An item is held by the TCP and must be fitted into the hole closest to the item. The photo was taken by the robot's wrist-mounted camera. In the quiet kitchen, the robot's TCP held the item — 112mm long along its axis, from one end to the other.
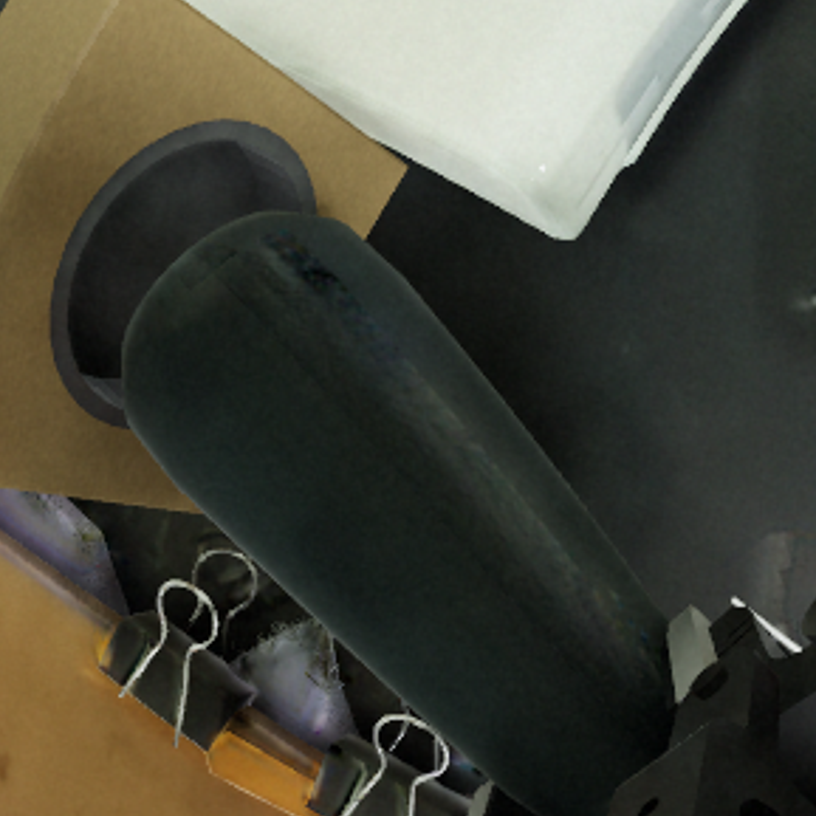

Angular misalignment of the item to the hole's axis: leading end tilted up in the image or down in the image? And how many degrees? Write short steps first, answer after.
Leading end at x=213, y=297
50 mm back along its center line: x=397, y=504
If it were straight, that would be at x=414, y=434
The difference has a component of 71.3 px down in the image
At about 6.45 px/mm, that's 71.3 / 6.45 = 11.1 mm
Its rear end leans asin(11.1 / 50) = 13° that way, so its leading end points up in the image
=> 13° up

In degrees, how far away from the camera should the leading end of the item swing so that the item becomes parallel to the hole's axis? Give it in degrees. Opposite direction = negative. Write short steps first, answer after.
If it were straight, the item would be seen about 46° from end-on
It's seen about 62° from end-on
Its rear end leans 62 - 46 = 16° away from the camera, so its leading end points towards the camera
=> 16

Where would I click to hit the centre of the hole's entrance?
x=193, y=281

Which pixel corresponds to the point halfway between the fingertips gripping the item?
x=625, y=756

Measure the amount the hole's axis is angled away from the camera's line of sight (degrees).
44

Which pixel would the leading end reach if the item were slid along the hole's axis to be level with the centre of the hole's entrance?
x=191, y=282
